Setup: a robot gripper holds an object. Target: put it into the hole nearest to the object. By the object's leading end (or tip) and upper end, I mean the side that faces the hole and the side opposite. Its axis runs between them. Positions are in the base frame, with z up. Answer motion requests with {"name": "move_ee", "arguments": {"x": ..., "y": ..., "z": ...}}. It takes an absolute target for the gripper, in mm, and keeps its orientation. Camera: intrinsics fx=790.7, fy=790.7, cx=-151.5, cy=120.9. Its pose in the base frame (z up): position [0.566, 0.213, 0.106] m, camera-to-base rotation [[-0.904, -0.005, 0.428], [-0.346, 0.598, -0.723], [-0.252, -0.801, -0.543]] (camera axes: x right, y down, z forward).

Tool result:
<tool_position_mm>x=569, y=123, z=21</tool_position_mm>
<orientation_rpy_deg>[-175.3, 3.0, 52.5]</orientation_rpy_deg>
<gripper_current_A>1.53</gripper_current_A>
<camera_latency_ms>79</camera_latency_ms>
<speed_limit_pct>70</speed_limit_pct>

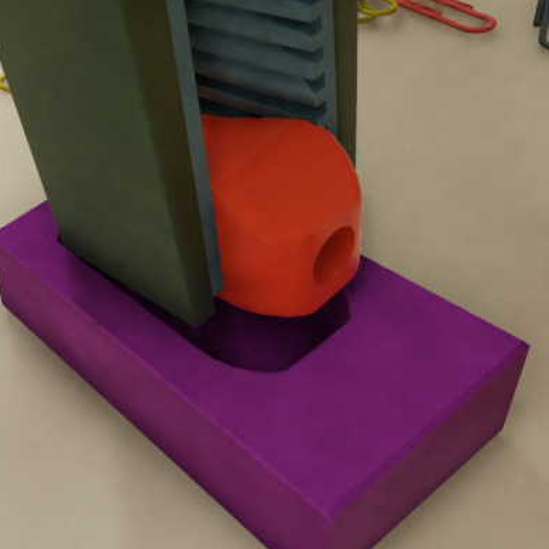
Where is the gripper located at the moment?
x=569, y=123, z=21
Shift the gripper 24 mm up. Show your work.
Now at x=569, y=123, z=21
Move by x=0, y=0, z=24
x: 569 + 0 = 569
y: 123 + 0 = 123
z: 21 + 24 = 45
Answer: {"name": "move_ee", "arguments": {"x": 569, "y": 123, "z": 45}}
